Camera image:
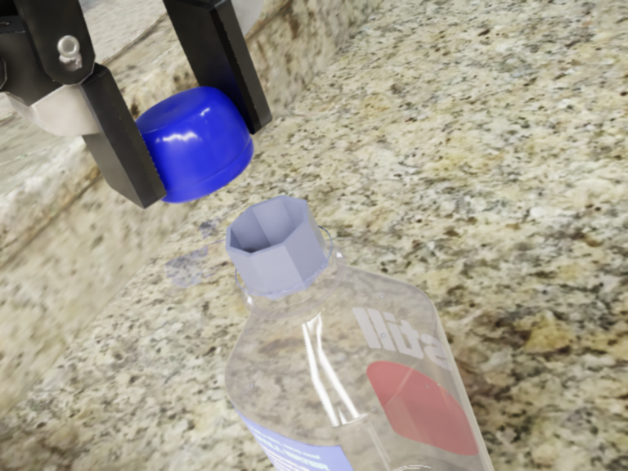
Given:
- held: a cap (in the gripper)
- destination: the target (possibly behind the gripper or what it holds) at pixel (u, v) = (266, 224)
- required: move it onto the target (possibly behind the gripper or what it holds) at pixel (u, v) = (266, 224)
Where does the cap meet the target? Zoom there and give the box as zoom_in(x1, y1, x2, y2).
zoom_in(120, 90, 380, 350)
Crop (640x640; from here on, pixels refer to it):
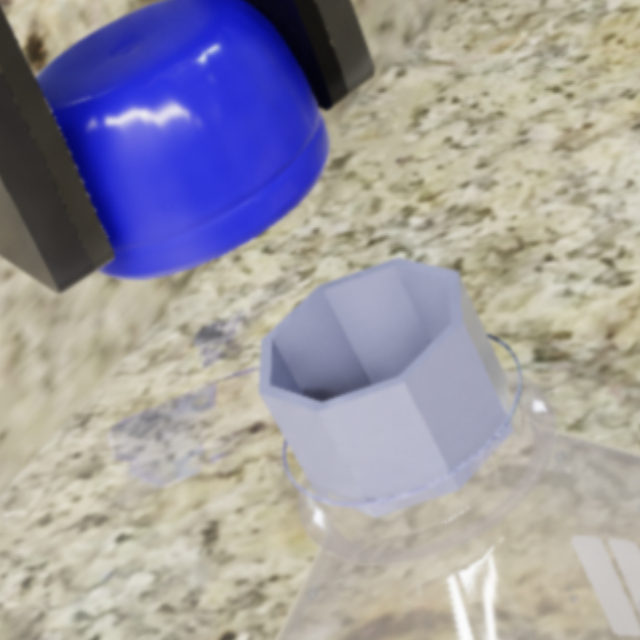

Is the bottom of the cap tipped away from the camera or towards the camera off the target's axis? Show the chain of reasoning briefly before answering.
If it were straight, the cap would be seen about 64° from end-on
It's seen about 68° from end-on
Its upper end leans 68 - 64 = 4° away from the camera, so its bottom points towards the camera
Final answer: Towards

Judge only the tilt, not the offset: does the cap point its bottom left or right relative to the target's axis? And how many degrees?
0 deg

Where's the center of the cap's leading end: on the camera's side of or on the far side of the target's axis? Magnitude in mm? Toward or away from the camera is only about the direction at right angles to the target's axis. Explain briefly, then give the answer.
Bottom at x=211, y=203, target at x=359, y=330
Gap along the axis ≈ 16.6 mm
Pushed straight on, it lands at x=271, y=313
Its miss has a component of 55.4 px away from the camera
Scale that way ≈ 4.47 px/mm
Offset = 55.4 / 4.47 = 12.4 mm
Final answer: Far side, 12.4 mm
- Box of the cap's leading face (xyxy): [88, 128, 334, 285]
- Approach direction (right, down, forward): [0.34, 0.75, 0.57]
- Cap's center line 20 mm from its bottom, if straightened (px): x=131, y=55
